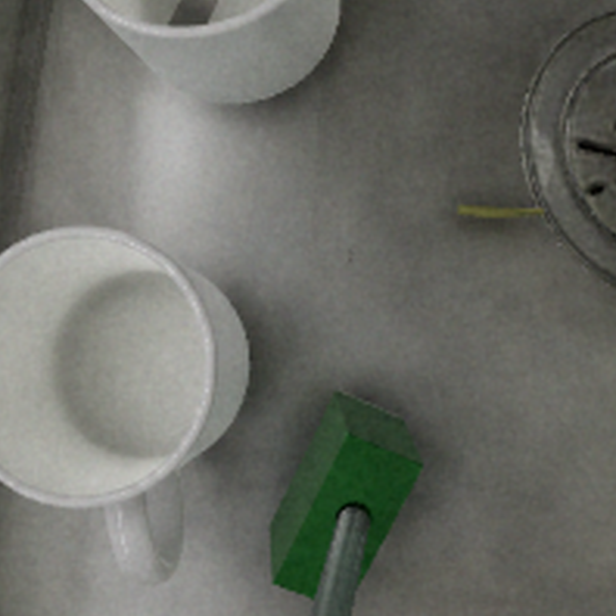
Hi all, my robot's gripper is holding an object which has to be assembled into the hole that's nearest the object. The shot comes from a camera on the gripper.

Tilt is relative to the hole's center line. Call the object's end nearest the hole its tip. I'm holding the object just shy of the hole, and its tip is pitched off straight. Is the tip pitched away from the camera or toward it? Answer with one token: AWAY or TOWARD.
AWAY
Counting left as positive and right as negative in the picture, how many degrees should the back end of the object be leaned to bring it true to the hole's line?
-9.9°
